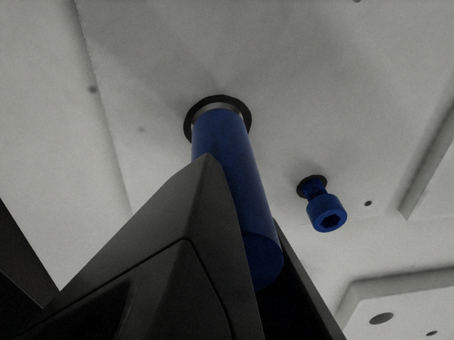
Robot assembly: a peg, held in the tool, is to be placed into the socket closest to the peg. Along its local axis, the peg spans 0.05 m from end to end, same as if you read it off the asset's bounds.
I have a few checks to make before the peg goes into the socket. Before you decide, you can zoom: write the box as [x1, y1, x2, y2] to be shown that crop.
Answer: [150, 60, 300, 210]
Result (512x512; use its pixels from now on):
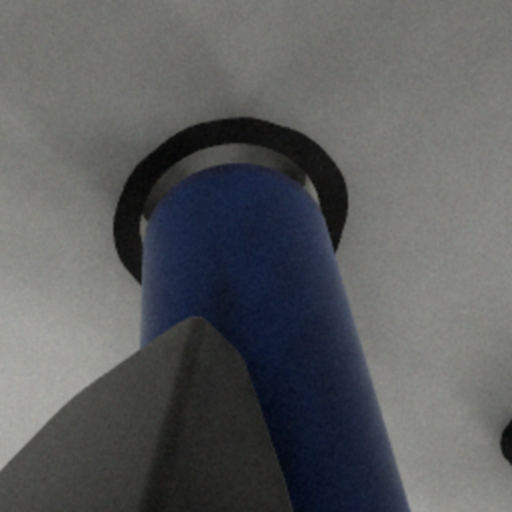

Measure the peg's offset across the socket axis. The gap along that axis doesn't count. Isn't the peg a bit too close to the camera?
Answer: Yes

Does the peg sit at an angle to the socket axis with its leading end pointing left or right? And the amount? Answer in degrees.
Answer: Right, 3°

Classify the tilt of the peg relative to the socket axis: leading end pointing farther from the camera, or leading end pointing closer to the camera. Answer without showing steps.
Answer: Farther

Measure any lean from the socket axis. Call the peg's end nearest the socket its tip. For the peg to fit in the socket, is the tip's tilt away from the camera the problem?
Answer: Yes
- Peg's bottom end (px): (236, 247)
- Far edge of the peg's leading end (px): (254, 324)
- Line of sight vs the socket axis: 33°
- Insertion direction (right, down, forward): [-0.15, -0.63, 0.76]
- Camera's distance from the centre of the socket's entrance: 10.3 cm
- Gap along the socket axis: 8.6 mm
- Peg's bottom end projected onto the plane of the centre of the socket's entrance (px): (223, 197)
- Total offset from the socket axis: 3.2 mm
